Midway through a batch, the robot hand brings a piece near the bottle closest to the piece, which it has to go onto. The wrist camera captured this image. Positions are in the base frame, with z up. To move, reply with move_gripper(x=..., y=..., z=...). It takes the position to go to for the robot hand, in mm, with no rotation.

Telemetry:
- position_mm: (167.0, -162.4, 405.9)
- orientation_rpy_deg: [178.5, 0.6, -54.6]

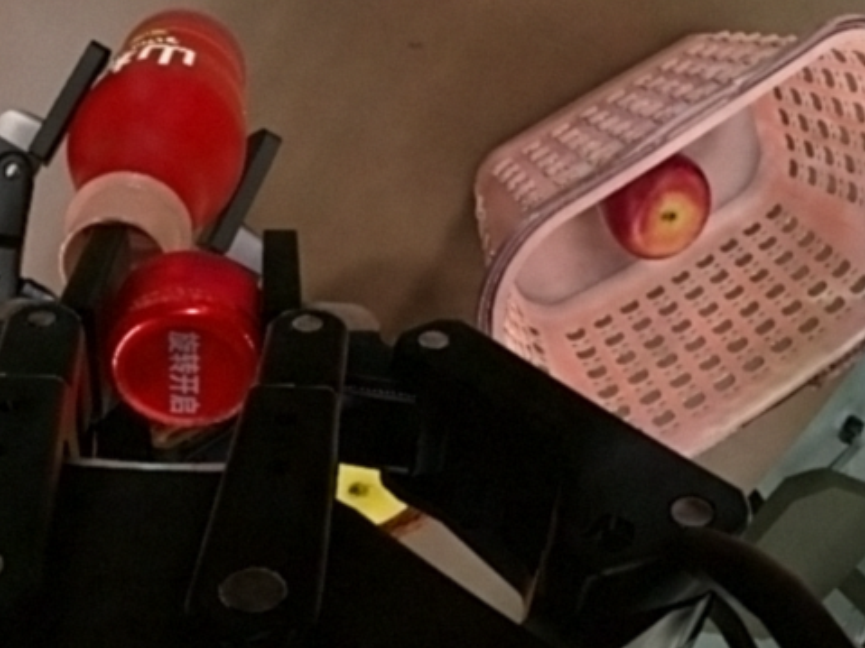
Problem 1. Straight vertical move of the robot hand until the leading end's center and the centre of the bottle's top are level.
move_gripper(x=167.0, y=-162.4, z=393.2)
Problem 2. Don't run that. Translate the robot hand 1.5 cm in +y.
move_gripper(x=167.0, y=-147.4, z=405.9)
